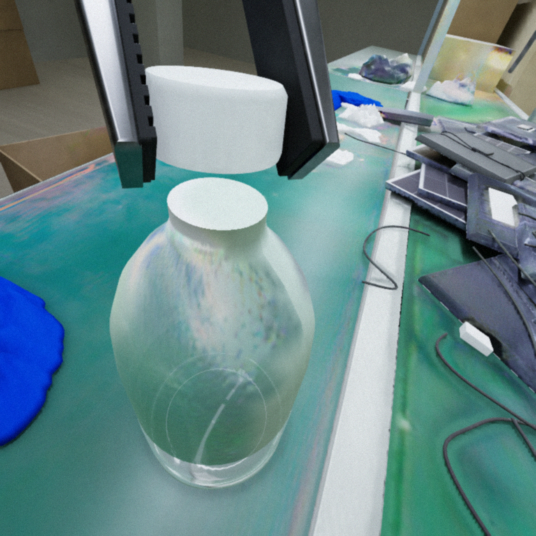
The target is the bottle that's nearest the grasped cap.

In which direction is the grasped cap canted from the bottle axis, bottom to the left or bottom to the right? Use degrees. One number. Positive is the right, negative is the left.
1

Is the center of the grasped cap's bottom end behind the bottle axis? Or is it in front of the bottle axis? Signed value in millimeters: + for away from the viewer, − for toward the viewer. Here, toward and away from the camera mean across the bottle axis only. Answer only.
1.6

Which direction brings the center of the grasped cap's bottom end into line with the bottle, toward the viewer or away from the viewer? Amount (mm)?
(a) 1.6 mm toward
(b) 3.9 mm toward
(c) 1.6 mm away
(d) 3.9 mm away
a

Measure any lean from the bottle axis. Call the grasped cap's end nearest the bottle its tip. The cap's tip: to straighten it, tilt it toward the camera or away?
Away, by 5°.

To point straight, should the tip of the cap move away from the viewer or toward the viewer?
away
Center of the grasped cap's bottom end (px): (216, 149)
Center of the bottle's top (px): (218, 200)
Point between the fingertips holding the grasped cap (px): (230, 161)
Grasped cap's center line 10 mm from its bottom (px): (216, 109)
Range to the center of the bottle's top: 9.5 cm
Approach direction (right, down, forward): [-0.15, 0.73, 0.67]
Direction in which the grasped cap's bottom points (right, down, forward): [-0.12, 0.78, 0.61]
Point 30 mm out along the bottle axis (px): (224, 89)
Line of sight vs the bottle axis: 59°
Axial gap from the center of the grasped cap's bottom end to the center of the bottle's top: 14.9 mm
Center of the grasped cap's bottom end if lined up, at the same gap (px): (221, 152)
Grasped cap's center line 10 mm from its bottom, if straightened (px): (217, 109)
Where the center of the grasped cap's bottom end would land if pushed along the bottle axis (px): (214, 197)
